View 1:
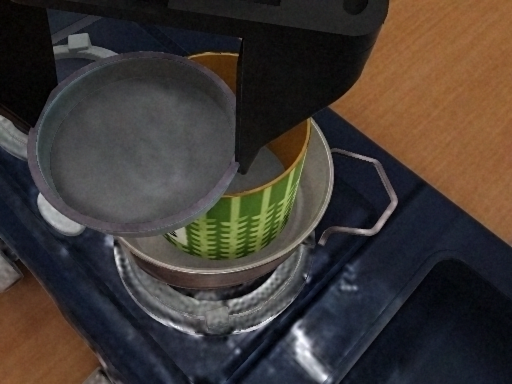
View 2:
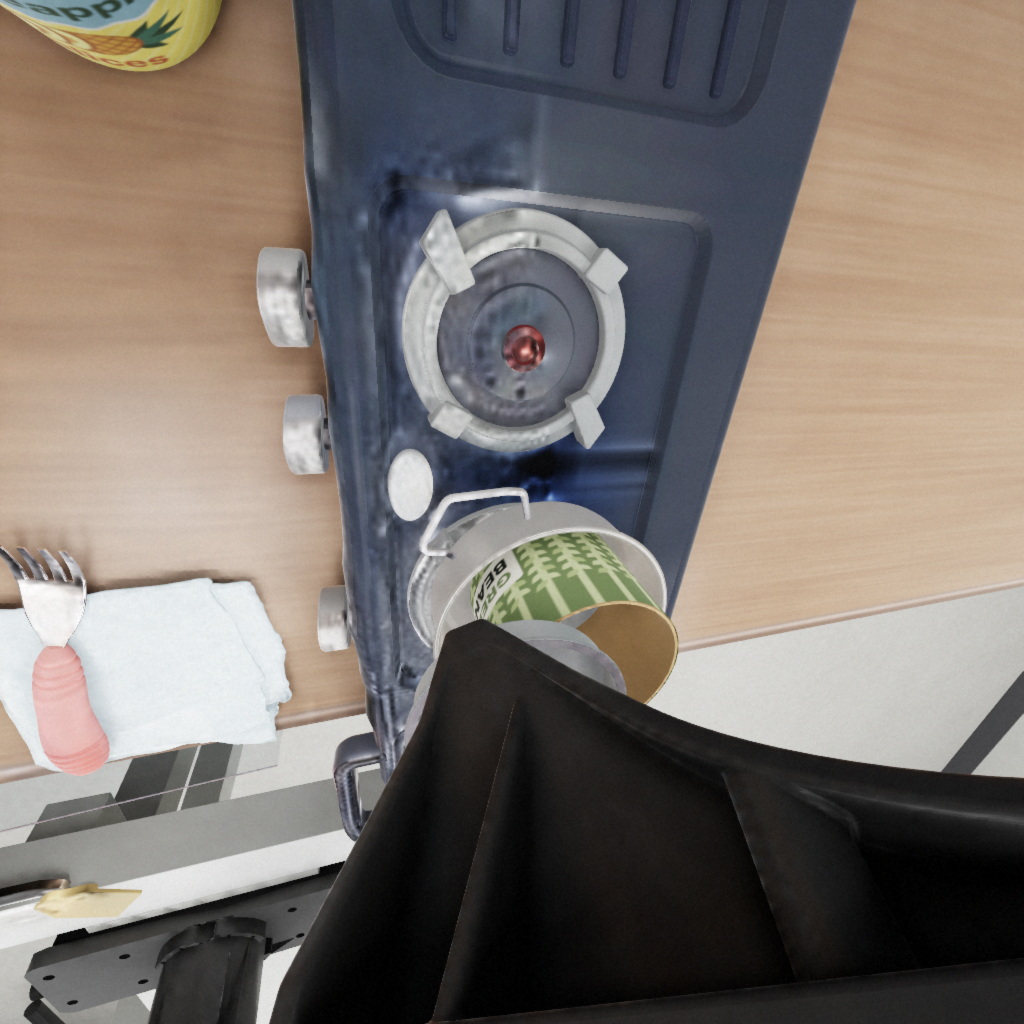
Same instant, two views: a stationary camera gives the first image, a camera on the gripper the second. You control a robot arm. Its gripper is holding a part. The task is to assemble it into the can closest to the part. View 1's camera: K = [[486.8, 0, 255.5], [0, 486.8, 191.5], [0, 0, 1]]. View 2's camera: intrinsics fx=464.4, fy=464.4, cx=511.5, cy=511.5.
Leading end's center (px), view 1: (144, 151)
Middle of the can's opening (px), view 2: (592, 676)
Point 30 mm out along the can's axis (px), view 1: (220, 53)
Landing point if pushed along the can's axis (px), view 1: (146, 159)
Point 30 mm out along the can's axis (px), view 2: (638, 760)
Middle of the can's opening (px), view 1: (220, 118)
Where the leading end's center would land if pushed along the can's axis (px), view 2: (509, 683)
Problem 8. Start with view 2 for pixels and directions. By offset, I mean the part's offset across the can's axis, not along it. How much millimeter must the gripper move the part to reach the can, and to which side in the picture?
25.2 mm to the right
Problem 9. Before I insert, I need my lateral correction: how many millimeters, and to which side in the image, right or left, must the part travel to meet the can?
25.2 mm, right
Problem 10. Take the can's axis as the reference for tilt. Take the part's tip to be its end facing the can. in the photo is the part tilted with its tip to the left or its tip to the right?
right
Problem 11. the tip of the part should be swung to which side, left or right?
left
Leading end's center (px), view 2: (512, 694)
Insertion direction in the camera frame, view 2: [-0.27, -0.47, 0.84]
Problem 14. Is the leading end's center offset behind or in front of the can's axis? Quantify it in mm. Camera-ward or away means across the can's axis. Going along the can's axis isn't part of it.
In front, 14.9 mm
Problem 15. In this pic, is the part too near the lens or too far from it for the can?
Too near
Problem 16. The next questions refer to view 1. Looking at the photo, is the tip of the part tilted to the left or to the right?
To the right.
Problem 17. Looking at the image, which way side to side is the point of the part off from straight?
Right
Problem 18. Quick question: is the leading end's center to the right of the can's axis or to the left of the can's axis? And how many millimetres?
Left, 25.6 mm
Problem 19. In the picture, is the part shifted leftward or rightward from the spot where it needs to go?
It's shifted leftward.
